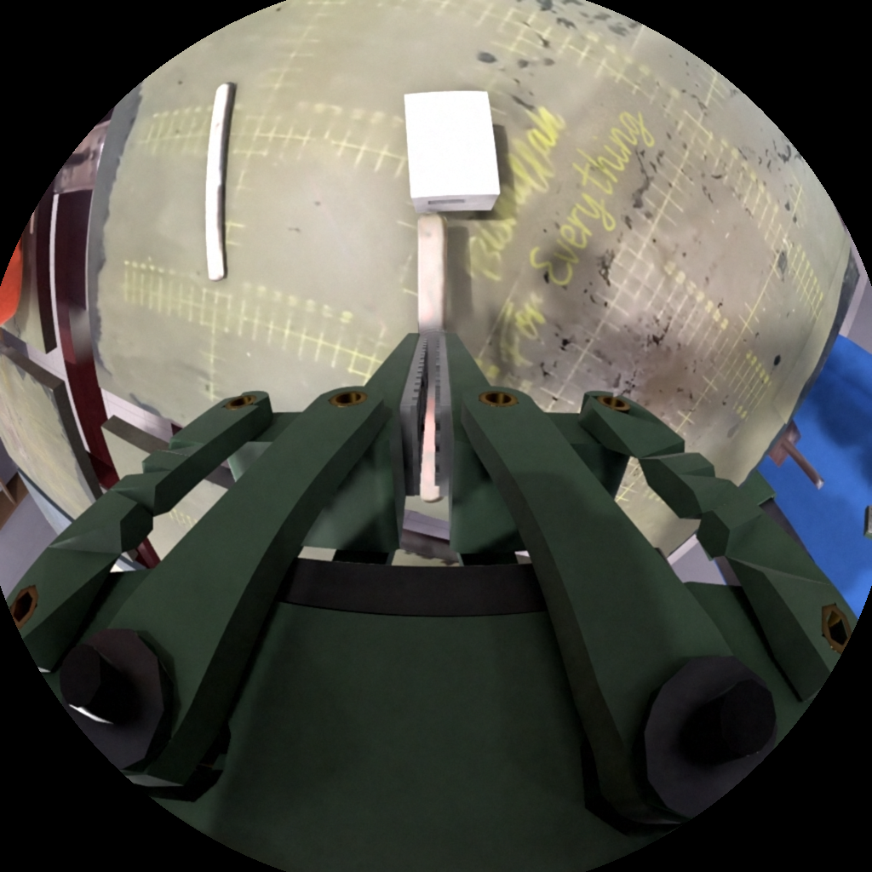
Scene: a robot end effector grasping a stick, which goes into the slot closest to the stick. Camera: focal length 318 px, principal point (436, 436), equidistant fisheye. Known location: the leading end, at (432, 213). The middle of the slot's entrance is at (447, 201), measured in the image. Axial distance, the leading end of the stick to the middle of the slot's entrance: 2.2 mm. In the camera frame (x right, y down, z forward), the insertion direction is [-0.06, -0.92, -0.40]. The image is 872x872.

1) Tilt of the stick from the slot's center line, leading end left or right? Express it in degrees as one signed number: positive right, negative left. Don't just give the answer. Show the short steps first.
Leading end at (432, 213)
50 mm back along its center line: (432, 338)
If it were straight, that would be at (441, 338)
The difference has a component of 8.6 px left
At about 2.58 px/mm, that's 8.6 / 2.58 = 3.3 mm
Its tail end leans asin(3.3 / 50) = 4° that way, so its leading end points right
=> +4
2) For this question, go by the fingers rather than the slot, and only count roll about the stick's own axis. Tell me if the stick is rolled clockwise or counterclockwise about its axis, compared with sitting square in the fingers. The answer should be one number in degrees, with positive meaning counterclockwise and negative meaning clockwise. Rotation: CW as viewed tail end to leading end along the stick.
-9
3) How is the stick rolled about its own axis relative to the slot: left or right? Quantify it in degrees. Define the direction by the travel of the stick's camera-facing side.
right, 10 degrees
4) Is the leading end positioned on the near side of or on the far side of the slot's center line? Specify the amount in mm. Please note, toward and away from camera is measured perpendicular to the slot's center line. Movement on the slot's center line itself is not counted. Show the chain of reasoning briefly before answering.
Leading end at (432, 213), slot at (447, 201)
Gap along the axis ≈ 2.2 mm
Pushed straight in, it lands at (432, 208)
Its miss has a component of 5.9 px to the far side
Scale that way ≈ 0.78 px/mm
Offset = 5.9 / 0.78 = 7.6 mm
=> far side, 7.6 mm
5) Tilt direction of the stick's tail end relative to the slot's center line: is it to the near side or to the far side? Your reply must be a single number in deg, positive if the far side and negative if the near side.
0
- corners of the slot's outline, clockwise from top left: (427, 200), (466, 199), (465, 203), (428, 204)
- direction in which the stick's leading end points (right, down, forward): [0.00, -0.92, -0.40]
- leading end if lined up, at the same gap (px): (447, 207)
